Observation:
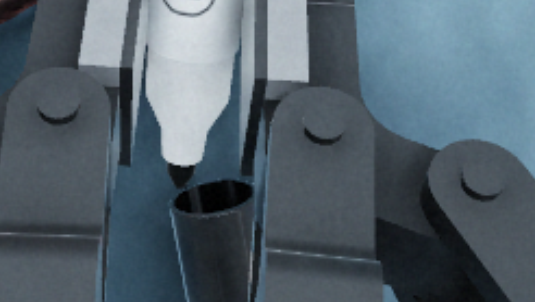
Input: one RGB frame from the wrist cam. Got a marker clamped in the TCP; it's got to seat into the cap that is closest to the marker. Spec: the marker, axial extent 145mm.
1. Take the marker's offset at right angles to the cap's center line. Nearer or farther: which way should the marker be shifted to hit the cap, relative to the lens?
Farther
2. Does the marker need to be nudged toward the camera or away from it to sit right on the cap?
Away from it
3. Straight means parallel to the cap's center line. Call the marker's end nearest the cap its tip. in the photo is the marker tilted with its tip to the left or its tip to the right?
left
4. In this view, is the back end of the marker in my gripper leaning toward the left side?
No
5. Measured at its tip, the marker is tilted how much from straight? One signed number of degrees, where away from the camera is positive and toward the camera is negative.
+14.3°
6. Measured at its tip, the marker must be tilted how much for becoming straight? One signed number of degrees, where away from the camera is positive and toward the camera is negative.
-14.3°
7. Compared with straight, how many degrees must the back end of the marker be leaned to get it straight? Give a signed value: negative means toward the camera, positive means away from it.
+14.3°
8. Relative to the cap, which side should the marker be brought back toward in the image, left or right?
Right
